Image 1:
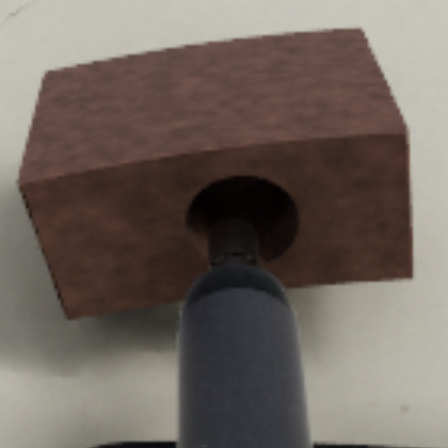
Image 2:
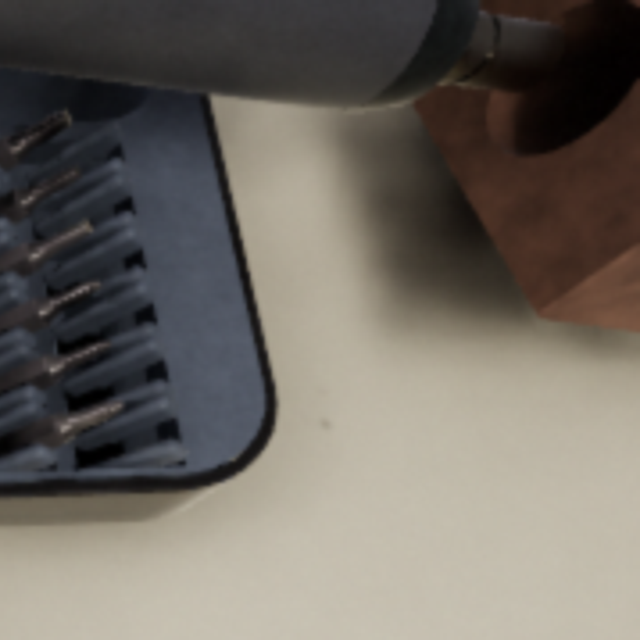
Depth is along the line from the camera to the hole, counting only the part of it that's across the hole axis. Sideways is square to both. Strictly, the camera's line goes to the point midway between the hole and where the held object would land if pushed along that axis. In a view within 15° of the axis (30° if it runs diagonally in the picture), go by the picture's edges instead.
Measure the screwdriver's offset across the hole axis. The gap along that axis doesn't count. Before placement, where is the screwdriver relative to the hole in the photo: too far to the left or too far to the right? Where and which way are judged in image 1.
It's too far to the left.
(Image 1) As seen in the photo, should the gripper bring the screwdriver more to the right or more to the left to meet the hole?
It should bring it more to the right.
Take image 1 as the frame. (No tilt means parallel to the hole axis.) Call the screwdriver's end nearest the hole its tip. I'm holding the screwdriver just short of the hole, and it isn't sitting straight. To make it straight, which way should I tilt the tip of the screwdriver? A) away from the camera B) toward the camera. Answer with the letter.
A
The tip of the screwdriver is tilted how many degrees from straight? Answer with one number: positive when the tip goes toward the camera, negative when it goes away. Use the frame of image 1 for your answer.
+2.8°
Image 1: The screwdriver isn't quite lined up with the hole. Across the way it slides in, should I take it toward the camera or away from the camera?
away
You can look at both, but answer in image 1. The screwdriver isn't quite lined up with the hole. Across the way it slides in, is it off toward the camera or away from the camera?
toward
